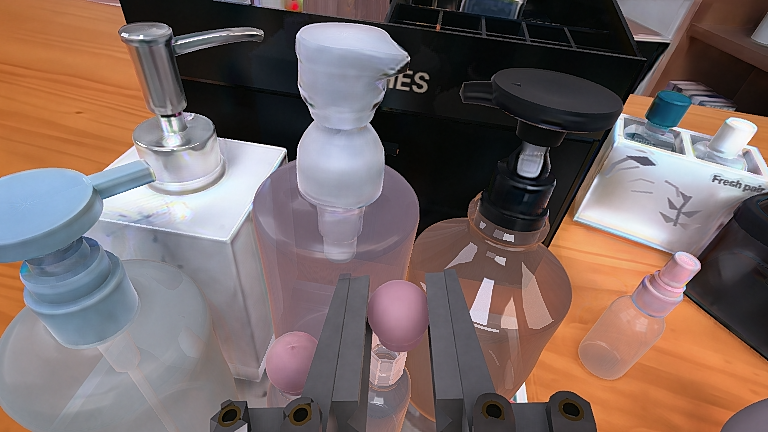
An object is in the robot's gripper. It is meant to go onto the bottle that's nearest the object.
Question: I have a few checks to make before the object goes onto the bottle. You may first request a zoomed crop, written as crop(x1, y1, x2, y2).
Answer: crop(340, 270, 470, 400)
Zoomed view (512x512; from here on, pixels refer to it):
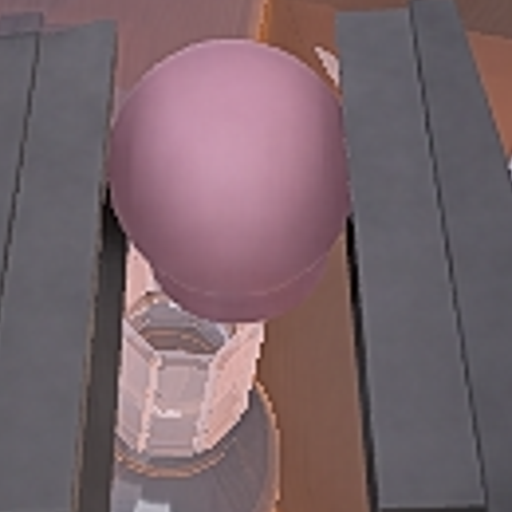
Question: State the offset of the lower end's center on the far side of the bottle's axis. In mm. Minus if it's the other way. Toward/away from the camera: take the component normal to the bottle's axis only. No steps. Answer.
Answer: 0.9
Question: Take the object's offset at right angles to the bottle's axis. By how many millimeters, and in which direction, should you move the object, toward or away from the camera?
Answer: 0.9 mm toward the camera
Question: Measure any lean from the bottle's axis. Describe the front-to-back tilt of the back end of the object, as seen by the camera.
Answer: Leaning away from the camera
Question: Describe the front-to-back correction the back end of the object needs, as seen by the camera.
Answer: Leaning toward the camera
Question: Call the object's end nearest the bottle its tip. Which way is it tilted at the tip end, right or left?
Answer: right
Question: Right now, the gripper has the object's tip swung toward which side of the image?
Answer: Right
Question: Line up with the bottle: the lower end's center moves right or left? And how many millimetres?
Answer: left, 4.6 mm
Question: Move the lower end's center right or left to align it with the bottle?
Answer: left
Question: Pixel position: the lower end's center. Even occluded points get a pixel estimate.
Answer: (238, 247)
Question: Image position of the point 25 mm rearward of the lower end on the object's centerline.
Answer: (225, 82)
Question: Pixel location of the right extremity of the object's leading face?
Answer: (328, 257)
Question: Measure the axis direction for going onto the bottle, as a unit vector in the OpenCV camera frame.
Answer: [-0.09, 0.75, 0.66]
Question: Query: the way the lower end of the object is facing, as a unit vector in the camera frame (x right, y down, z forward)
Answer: [0.07, 0.81, 0.58]
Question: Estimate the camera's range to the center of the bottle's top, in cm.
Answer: 17.9 cm
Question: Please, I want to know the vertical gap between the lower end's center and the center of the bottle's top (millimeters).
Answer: 8.6 mm
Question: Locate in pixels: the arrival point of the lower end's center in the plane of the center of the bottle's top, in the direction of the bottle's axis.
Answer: (229, 291)
